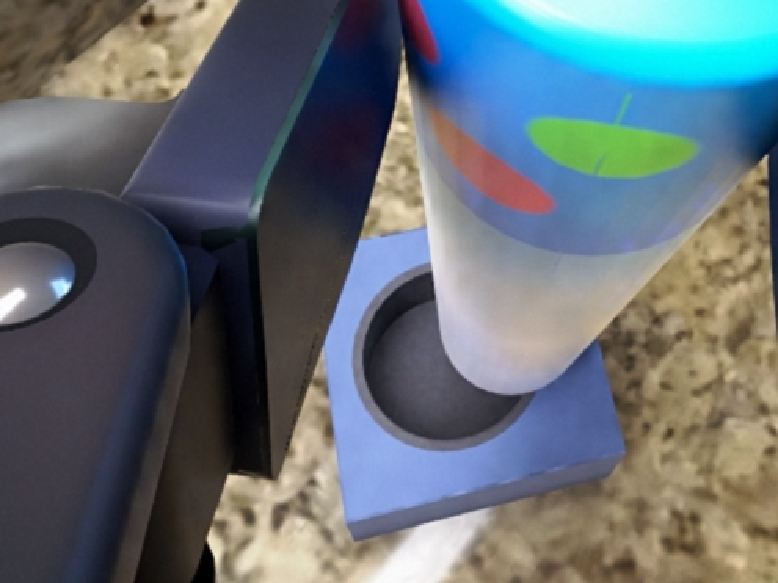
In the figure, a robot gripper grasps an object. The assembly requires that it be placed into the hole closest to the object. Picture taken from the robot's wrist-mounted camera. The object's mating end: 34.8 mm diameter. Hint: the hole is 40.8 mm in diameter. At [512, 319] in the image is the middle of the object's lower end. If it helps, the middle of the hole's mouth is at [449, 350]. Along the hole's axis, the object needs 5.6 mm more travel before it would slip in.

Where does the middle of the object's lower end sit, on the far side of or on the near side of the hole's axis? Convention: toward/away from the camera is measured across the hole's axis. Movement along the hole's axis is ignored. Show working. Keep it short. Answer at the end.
Leading end at [512, 319], hole at [449, 350]
Gap along the axis ≈ 5.6 mm
Pushed straight in, it lands at [511, 325]
Its miss has a component of 30.5 px to the far side
Scale that way ≈ 4.19 px/mm
Offset = 30.5 / 4.19 = 7.3 mm
=> far side
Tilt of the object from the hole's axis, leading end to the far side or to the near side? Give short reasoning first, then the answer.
If it were straight, the object would be seen about 17° from end-on
It's seen about 7° from end-on
Its upper end leans 17 - 7 = 10° to the near side, so its leading end points to the far side
=> far side
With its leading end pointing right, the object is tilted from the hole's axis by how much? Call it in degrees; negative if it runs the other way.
+1
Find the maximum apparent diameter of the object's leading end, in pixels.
149 px
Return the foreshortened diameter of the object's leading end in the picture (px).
142 px
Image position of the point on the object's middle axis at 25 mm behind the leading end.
[515, 303]
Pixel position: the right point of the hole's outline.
[534, 358]
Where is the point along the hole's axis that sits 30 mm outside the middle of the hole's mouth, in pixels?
[450, 313]
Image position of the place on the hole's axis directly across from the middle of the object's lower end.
[449, 344]
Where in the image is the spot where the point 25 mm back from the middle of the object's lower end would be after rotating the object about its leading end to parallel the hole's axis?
[518, 285]
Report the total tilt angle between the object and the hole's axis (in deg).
9°
